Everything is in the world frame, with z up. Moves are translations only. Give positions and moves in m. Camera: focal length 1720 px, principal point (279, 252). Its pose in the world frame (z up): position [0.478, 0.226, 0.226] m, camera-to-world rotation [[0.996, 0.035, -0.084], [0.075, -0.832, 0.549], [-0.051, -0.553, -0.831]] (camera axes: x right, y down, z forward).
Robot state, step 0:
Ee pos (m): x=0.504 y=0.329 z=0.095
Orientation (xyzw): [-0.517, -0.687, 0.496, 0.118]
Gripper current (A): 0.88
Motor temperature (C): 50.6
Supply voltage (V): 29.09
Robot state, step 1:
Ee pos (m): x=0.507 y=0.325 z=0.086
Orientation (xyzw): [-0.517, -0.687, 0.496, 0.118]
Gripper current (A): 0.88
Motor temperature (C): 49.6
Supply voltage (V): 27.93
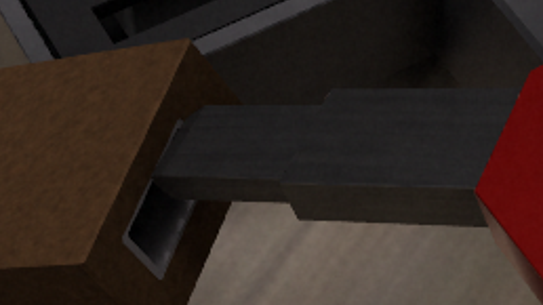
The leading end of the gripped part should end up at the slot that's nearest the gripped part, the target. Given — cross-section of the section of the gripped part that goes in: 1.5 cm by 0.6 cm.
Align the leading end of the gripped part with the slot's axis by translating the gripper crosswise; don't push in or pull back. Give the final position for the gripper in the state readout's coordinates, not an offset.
x=0.508 y=0.321 z=0.082
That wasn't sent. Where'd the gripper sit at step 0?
x=0.504 y=0.329 z=0.095
